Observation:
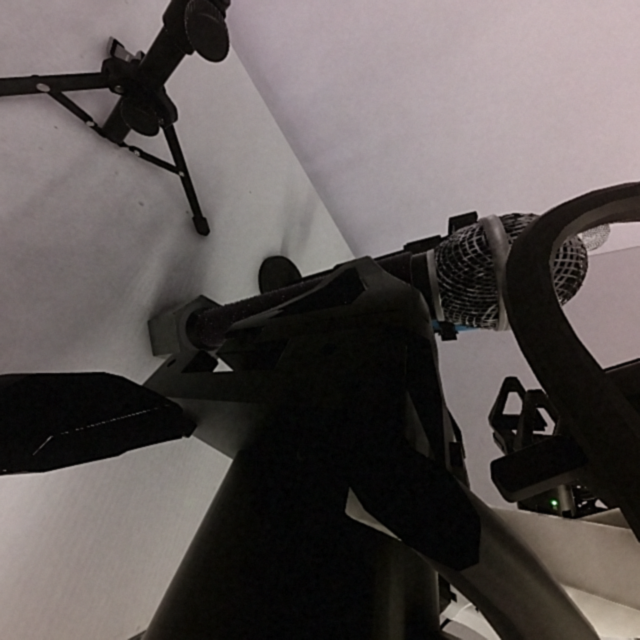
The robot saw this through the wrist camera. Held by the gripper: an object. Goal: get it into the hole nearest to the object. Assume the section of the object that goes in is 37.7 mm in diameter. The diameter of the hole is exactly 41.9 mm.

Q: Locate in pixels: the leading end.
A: [213, 328]

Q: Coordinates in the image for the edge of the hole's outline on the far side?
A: [227, 325]

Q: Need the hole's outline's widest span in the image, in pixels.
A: 45 px

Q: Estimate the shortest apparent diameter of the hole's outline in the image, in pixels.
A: 41 px

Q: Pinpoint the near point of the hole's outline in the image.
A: [186, 333]

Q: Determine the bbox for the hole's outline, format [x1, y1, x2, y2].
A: [185, 307, 227, 351]

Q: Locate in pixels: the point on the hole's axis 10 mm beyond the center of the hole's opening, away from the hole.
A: [214, 327]

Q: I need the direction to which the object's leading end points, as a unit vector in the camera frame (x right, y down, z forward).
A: [-0.85, 0.13, 0.51]

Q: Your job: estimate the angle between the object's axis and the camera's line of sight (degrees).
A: 33 deg

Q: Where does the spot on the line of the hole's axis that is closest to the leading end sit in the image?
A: [210, 328]

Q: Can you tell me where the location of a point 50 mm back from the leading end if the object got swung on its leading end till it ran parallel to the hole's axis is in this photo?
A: [249, 320]

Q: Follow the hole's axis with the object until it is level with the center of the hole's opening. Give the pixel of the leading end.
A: [211, 328]

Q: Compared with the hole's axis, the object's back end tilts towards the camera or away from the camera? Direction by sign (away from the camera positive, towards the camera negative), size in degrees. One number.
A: -1

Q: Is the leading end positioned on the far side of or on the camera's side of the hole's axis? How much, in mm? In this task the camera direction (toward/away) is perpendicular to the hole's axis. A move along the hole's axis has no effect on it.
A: Far side, 3.3 mm

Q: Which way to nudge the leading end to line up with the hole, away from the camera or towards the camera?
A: Towards
